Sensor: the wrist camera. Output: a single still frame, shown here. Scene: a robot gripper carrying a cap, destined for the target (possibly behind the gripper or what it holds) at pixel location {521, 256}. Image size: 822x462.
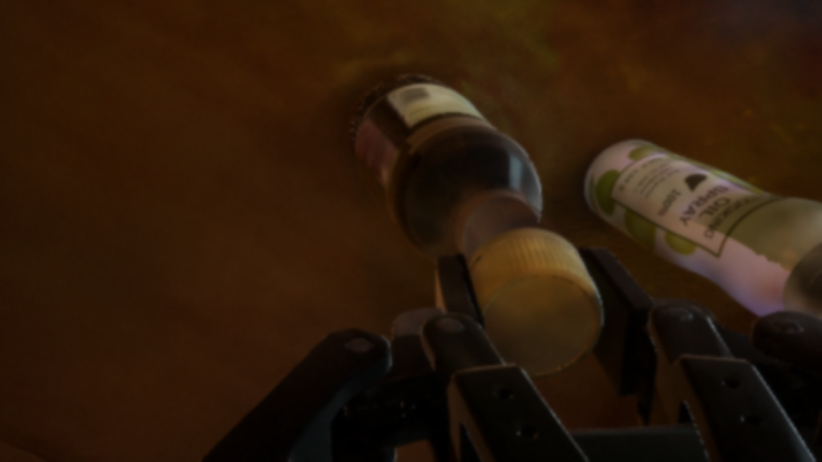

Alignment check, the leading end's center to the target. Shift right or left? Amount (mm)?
Right, 4.5 mm
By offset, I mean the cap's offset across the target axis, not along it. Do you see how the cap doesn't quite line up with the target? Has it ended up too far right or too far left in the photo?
It's ended up too far left.
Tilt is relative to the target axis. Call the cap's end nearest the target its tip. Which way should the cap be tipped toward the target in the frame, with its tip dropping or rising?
dropping
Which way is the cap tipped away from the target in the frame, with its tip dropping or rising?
rising
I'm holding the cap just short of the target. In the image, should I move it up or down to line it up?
up
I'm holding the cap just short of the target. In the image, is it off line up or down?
down
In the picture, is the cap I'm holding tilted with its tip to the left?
No
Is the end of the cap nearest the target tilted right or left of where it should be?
right
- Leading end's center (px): [522, 284]
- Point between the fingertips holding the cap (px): [518, 283]
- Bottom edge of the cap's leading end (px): [517, 337]
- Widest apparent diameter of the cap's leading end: 126 px
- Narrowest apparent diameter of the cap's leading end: 107 px
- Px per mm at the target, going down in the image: 3.3
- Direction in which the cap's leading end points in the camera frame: [-0.02, -0.44, 0.90]
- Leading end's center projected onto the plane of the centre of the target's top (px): [505, 265]
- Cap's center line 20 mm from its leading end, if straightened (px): [551, 318]
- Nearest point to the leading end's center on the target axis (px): [539, 276]
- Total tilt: 11°
